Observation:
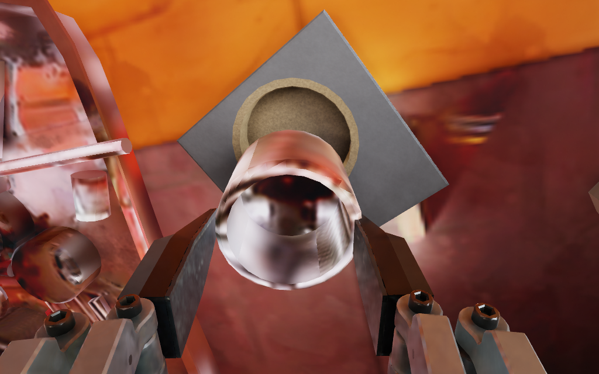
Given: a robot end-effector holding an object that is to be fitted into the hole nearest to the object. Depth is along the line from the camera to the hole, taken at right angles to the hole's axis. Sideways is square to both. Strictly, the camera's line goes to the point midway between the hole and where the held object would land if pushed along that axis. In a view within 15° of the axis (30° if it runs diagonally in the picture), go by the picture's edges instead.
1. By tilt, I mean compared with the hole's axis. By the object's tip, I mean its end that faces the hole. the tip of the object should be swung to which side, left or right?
right
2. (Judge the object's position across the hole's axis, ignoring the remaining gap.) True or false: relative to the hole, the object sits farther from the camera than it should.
True
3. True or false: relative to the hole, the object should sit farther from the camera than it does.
False
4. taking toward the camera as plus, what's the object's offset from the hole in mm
-15.2 mm
